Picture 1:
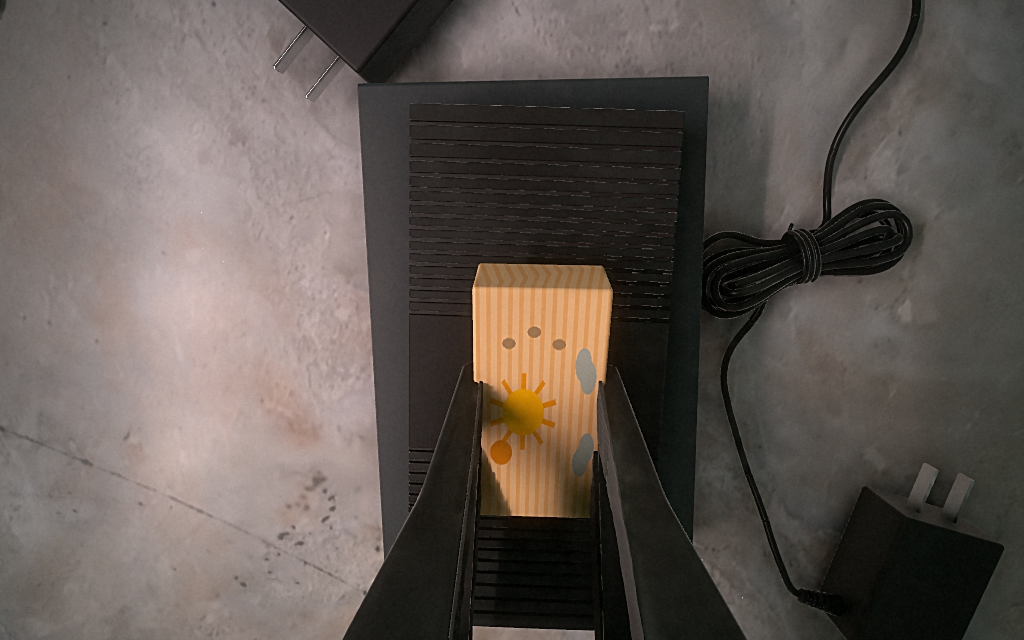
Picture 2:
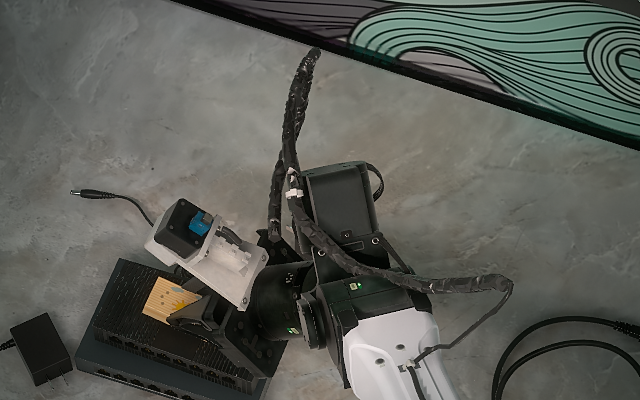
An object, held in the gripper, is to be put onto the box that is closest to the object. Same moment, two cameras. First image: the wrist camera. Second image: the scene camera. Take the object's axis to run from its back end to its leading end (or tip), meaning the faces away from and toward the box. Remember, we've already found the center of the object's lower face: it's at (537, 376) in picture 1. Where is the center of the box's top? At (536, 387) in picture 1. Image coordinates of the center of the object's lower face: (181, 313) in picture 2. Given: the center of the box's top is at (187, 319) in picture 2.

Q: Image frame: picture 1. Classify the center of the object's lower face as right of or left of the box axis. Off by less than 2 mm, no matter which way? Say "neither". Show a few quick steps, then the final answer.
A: Leading end at (537, 376), box at (536, 387)
Gap along the axis ≈ 8.1 mm
Pushed straight on, it lands at (536, 368)
Its miss has a component of 0.3 px right
Scale that way ≈ 3.83 px/mm
Offset = 0.3 / 3.83 = 0.1 mm
Answer: neither
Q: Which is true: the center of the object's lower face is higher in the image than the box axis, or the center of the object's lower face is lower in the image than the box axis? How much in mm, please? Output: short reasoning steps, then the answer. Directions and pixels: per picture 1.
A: Leading end at (537, 376), box at (536, 387)
Gap along the axis ≈ 8.1 mm
Pushed straight on, it lands at (536, 368)
Its miss has a component of 18.2 px up in the image
Scale that way ≈ 3.72 px/mm
Offset = 18.2 / 3.72 = 4.9 mm
Answer: higher, 4.9 mm
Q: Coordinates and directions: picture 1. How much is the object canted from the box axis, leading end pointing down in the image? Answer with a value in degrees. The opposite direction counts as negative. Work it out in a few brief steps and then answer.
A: Leading end at (537, 376)
10 mm back along its center line: (537, 397)
If it were straight, that would be at (538, 388)
The difference has a component of 9.9 px down in the image
At about 4.2 px/mm, that's 9.9 / 4.2 = 2.4 mm
Its back end leans asin(2.4 / 10) = 14° that way, so its leading end points up in the image
Answer: -14
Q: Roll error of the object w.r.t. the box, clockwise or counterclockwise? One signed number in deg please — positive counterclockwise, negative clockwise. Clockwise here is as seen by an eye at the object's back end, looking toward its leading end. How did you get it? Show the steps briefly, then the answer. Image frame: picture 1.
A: Across its leading end, its midline runs from (479, 375) to (595, 378)
Matched to the box, that would run from (479, 374) to (595, 378)
So it's rolled about 1° counterclockwise
Answer: +1
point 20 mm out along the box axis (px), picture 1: (538, 411)
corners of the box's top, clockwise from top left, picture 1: (407, 101), (687, 109), (647, 634), (406, 624)
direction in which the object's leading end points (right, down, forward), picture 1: [0.03, -0.39, 0.92]
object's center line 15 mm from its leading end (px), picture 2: (184, 306)
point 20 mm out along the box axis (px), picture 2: (186, 308)
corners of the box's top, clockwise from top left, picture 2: (125, 259), (282, 313), (251, 382), (91, 325)
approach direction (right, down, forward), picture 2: [-0.02, 0.53, 0.85]
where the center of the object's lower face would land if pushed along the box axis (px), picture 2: (181, 317)
